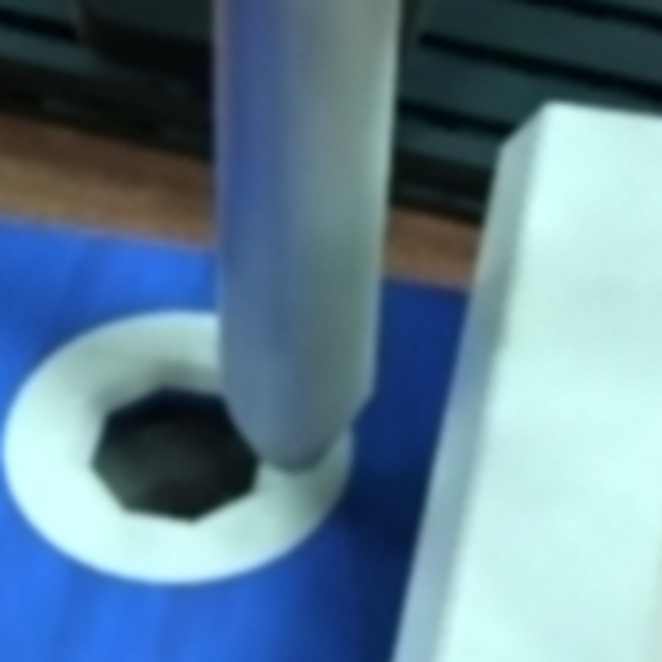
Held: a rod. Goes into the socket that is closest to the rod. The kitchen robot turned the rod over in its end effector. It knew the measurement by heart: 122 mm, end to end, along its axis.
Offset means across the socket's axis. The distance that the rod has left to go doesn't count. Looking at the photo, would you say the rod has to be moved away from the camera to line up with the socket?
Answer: Yes

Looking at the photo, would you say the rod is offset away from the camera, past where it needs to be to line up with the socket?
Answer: No

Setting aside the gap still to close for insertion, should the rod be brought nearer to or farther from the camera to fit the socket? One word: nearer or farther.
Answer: farther

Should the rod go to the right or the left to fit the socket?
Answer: It should go to the left.

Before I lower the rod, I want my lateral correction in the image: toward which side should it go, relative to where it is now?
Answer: The left.

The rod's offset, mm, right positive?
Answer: 5.8 mm

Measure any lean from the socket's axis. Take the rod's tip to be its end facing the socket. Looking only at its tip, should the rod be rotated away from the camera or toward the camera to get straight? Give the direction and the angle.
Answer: Away from the camera, 2°
